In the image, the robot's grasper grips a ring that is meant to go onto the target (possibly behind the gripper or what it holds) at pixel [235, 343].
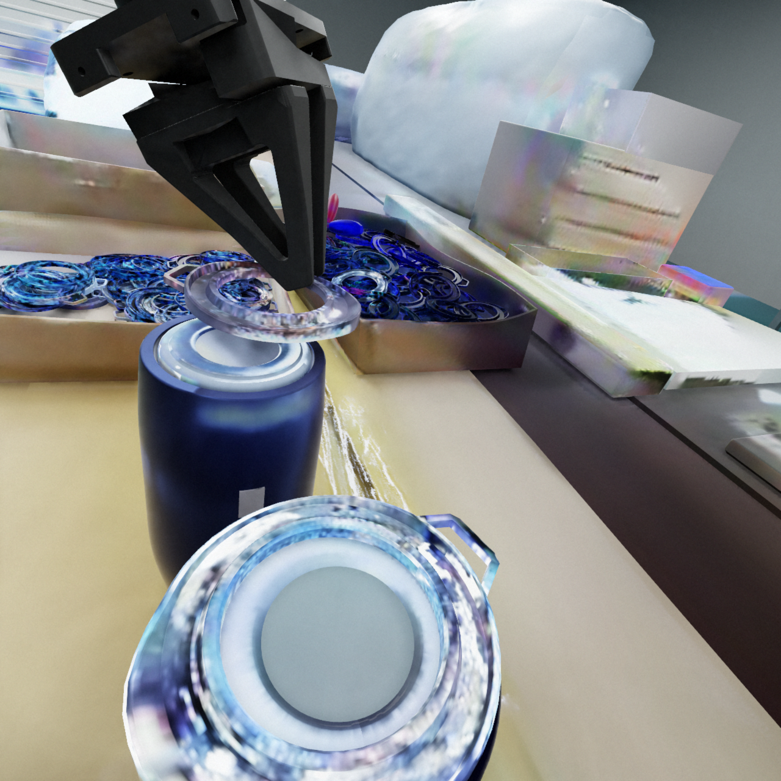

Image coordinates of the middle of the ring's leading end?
(267, 302)

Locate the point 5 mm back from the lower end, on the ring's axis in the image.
(268, 292)

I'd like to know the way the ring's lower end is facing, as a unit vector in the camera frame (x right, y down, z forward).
[-0.21, 0.82, 0.53]

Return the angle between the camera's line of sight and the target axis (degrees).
61°

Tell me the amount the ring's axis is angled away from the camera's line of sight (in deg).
66°

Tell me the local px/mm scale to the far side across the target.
1.2

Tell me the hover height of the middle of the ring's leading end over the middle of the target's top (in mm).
9.8 mm

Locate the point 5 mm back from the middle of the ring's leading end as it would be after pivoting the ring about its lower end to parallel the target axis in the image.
(268, 292)

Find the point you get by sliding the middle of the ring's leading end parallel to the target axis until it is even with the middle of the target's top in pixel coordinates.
(266, 322)

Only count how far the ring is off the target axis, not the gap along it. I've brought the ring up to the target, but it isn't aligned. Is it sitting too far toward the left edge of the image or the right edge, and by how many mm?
The right edge, 12.0 mm

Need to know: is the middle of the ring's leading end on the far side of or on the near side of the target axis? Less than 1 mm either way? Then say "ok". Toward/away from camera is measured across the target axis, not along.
far side
